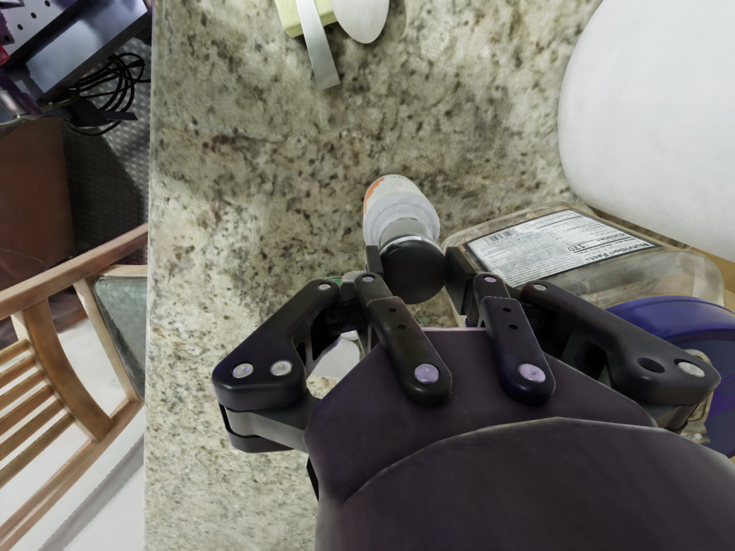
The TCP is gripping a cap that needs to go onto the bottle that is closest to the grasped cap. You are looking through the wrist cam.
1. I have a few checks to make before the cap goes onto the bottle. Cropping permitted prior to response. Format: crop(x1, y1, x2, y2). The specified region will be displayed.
crop(350, 180, 480, 310)
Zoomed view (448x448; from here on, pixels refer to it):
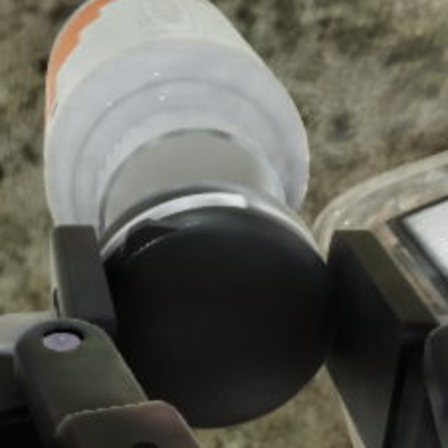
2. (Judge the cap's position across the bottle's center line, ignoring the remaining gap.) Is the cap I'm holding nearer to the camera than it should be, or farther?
It's farther than it should be.
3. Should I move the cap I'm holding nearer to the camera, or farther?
I should move it nearer.
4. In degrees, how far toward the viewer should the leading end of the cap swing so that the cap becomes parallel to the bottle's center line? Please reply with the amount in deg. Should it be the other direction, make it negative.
-5
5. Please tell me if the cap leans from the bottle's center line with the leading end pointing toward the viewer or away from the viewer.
toward
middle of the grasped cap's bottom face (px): [200, 288]
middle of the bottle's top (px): [191, 219]
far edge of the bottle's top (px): [217, 300]
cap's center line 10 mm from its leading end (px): [209, 318]
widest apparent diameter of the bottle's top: 190 px
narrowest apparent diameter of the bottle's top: 172 px
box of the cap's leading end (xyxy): [83, 178, 320, 385]
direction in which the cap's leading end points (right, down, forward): [-0.01, -0.52, 0.85]
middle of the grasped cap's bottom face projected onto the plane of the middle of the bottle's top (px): [197, 276]
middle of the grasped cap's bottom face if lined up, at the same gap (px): [195, 230]
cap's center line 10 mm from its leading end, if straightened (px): [208, 314]
